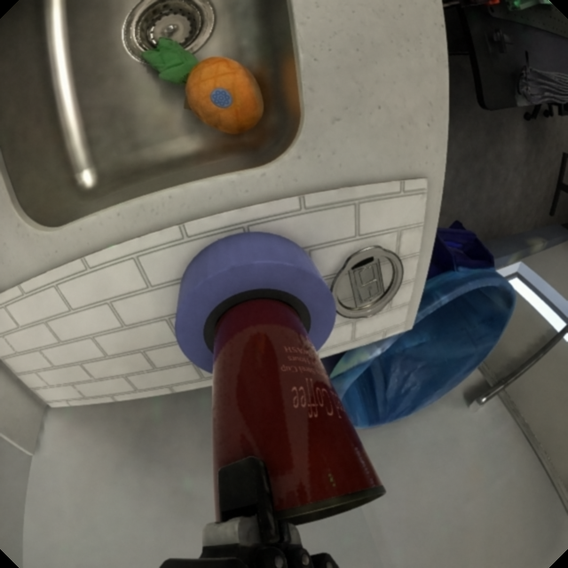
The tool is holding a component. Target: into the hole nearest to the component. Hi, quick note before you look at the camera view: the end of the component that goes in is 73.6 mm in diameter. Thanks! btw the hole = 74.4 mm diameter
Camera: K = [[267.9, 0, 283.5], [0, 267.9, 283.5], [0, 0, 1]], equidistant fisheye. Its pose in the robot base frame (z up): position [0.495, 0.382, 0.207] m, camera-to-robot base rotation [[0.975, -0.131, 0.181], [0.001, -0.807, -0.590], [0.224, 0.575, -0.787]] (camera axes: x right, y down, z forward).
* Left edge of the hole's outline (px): (214, 341)
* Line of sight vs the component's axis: 46°
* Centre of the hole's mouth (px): (258, 332)
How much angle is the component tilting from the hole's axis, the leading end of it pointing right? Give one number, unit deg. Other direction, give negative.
1
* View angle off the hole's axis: 47°
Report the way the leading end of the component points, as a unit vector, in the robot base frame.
[0.01, -0.02, -1.00]
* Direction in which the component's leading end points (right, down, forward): [-0.21, -0.56, 0.80]
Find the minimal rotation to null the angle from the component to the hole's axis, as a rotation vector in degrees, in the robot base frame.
[1, 1, 0]
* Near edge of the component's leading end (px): (251, 299)
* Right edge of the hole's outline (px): (301, 323)
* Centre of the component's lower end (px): (258, 332)
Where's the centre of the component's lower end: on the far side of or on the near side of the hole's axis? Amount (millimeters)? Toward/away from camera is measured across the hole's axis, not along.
Near side, 6 mm
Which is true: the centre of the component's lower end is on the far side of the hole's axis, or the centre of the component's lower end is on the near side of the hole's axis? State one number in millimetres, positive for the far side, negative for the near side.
-6
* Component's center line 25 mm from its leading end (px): (263, 356)
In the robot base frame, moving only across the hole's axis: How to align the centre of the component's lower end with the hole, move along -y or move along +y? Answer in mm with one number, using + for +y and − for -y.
-6
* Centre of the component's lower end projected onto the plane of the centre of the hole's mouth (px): (257, 327)
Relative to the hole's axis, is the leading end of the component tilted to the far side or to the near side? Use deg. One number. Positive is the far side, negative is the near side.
1
